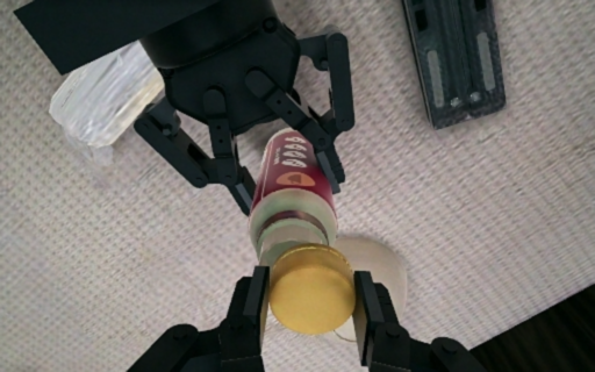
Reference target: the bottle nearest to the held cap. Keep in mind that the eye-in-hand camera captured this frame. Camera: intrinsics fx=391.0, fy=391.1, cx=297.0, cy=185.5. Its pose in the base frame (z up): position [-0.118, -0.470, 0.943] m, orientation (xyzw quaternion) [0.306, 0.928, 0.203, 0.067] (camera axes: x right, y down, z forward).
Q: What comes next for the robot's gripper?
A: Shift the held cap 10 mm to the left. Then guide it straight on.

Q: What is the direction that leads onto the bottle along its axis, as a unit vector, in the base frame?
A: [0.00, 0.00, -1.00]

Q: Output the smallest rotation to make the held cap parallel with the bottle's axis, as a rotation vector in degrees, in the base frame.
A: [-1, -1, 0]

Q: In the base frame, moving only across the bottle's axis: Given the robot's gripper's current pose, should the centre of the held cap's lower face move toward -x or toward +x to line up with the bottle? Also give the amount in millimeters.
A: +x, 8 mm

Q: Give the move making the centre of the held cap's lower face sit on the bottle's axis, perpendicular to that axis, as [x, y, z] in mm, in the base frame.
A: [7.9, -5.6, 0.0]

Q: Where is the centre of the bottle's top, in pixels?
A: (292, 267)

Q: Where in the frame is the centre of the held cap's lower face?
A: (311, 277)

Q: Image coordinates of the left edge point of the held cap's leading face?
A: (270, 277)

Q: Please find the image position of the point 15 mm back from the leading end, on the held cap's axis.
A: (312, 298)

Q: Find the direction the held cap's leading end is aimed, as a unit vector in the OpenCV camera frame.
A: [0.03, -0.42, 0.91]

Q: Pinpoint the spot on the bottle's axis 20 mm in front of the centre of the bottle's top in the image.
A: (291, 293)

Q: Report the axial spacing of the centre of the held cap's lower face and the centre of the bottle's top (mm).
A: 8 mm

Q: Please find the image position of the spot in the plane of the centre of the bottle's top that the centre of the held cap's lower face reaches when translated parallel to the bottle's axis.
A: (311, 267)

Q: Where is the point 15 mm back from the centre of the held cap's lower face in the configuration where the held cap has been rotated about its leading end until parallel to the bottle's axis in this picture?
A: (313, 298)
